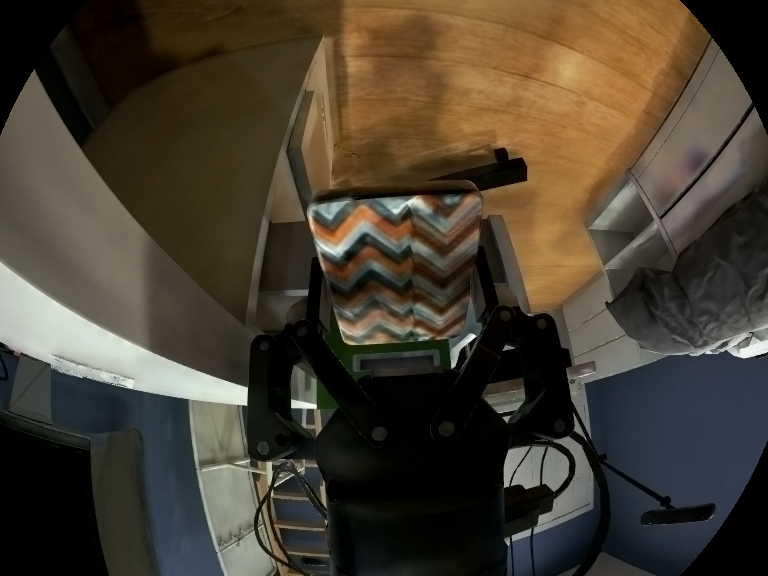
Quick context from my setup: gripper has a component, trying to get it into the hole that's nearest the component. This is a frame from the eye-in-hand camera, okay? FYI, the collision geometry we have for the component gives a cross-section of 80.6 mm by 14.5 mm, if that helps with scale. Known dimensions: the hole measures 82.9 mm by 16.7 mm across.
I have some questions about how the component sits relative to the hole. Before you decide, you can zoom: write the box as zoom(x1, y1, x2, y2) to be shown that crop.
zoom(270, 120, 530, 380)
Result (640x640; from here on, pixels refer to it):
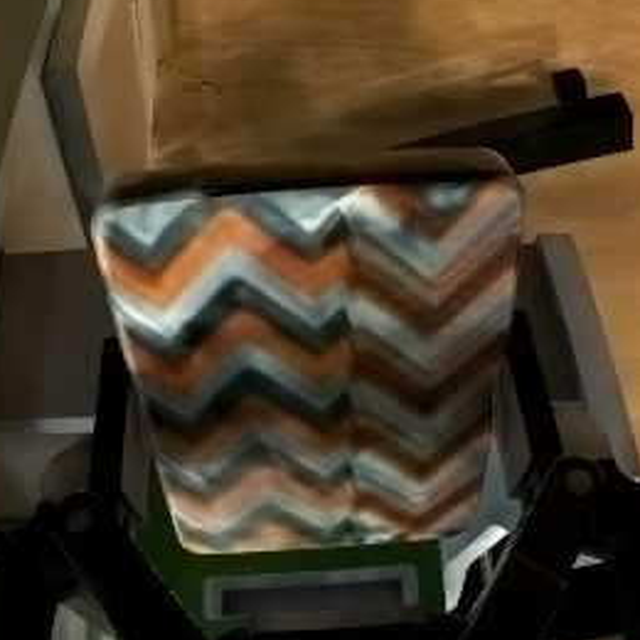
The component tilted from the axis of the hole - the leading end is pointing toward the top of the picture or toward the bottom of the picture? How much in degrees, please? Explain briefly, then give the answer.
Leading end at [327, 528]
50 mm back along its center line: [320, 394]
If it were straight, that would be at [324, 465]
The difference has a component of 78.0 px toward the top of the picture
At about 4.19 px/mm, that's 78.0 / 4.19 = 18.6 mm
Its tail end leans asin(18.6 / 50) = 22° that way, so its leading end points toward the bottom of the picture
=> down, 22°
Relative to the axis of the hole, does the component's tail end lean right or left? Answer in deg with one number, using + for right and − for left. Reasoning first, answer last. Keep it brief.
Leading end at [327, 528]
50 mm back along its center line: [320, 394]
If it were straight, that would be at [324, 465]
The difference has a component of 2.1 px left
At about 4.57 px/mm, that's 2.1 / 4.57 = 0.5 mm
Its tail end leans asin(0.5 / 50) = 1° that way, so its leading end points right
=> -1
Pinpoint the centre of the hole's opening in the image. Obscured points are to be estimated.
[310, 592]
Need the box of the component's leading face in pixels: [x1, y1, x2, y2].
[192, 498, 464, 557]
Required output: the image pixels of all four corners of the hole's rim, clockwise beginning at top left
[211, 578], [407, 565], [411, 604], [212, 617]
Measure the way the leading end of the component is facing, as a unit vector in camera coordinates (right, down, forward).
[0.08, 0.73, 0.68]
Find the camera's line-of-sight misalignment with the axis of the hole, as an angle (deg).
10°
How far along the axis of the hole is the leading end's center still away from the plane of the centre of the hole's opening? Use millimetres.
Unclear from nearly end-on: roughly 95 to 126 mm. A look from the side would settle it.
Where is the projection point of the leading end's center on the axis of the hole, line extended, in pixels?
[297, 528]
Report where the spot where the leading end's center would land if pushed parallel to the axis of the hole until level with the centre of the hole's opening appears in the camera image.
[330, 593]
